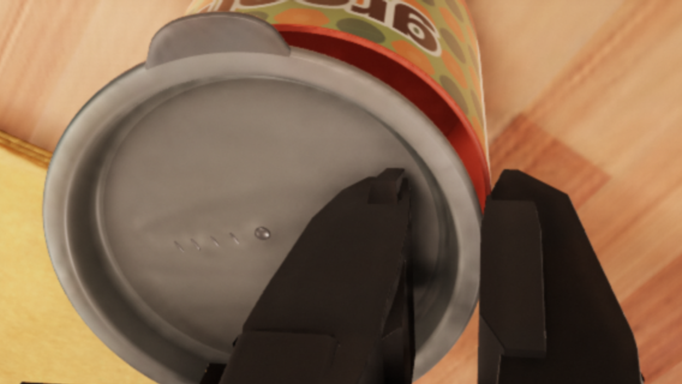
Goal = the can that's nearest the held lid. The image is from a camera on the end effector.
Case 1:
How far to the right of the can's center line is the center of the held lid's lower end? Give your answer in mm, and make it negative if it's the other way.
-3.3
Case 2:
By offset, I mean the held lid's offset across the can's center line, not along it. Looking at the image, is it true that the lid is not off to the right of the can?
Yes
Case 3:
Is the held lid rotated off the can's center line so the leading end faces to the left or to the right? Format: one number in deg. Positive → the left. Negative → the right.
-1
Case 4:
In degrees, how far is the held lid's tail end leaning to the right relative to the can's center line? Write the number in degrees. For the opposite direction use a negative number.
-1
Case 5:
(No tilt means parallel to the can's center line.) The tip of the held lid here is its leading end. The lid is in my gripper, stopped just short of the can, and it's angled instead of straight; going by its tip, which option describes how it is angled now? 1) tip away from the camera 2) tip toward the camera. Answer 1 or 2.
1
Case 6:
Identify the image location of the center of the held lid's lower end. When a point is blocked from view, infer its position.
(271, 234)
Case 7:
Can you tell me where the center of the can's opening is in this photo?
(300, 203)
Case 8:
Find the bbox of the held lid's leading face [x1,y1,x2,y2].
[93, 65, 450, 368]
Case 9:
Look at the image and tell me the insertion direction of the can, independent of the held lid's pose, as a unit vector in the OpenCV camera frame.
[0.06, -0.59, 0.80]
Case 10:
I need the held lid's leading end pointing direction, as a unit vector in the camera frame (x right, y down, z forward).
[0.06, -0.52, 0.85]
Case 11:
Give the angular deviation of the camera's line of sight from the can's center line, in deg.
37°
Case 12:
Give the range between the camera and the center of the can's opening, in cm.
13.5 cm
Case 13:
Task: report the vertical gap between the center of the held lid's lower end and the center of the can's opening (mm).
10.5 mm
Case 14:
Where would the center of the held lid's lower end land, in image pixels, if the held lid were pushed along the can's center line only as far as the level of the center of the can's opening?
(281, 196)
